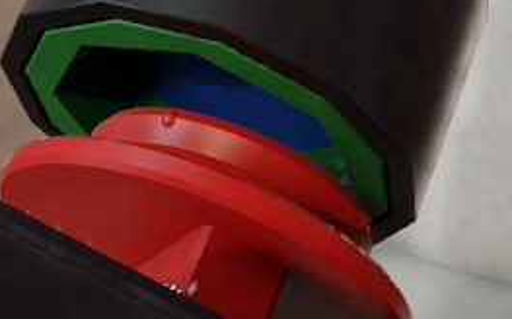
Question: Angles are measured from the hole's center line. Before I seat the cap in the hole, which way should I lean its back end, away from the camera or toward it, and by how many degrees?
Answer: Toward the camera, by 2 degrees.
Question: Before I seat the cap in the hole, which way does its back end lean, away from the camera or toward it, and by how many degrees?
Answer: Away from the camera, by 2 degrees.
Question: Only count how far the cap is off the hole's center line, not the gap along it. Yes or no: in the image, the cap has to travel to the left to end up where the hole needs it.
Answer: Yes
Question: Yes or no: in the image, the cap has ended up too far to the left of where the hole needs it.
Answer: No
